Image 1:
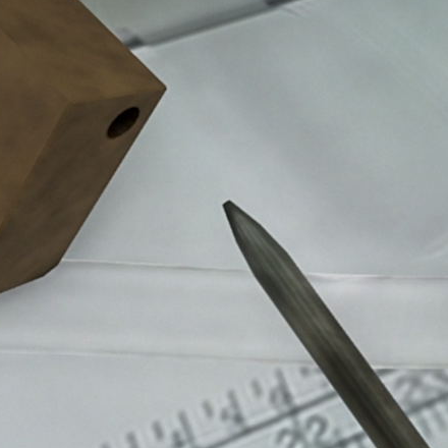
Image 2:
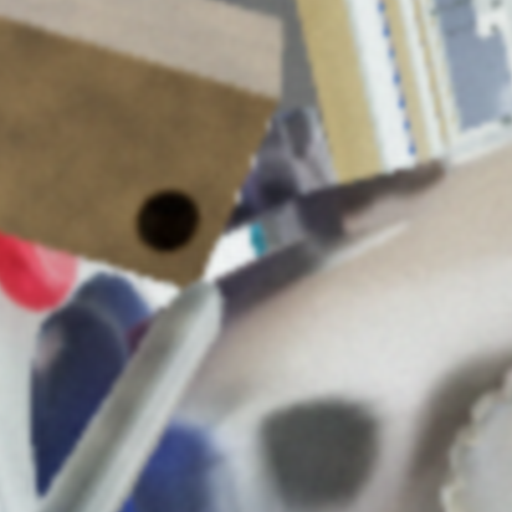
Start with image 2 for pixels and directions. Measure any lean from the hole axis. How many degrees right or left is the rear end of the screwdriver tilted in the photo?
9° left.
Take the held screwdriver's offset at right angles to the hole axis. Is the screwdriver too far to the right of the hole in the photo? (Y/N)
Y
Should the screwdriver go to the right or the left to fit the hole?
It should go to the left.
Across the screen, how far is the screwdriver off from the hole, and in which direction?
5.6 mm to the right
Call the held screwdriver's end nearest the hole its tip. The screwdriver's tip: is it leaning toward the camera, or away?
away
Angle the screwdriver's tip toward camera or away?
toward
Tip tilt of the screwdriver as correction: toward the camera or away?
As correction, the tip should be tilted 4° toward the camera.
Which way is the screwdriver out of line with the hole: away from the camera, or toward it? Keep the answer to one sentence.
It is out of line toward the camera.
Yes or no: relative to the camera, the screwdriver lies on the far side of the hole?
No
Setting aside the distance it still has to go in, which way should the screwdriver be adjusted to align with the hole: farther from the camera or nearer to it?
Farther
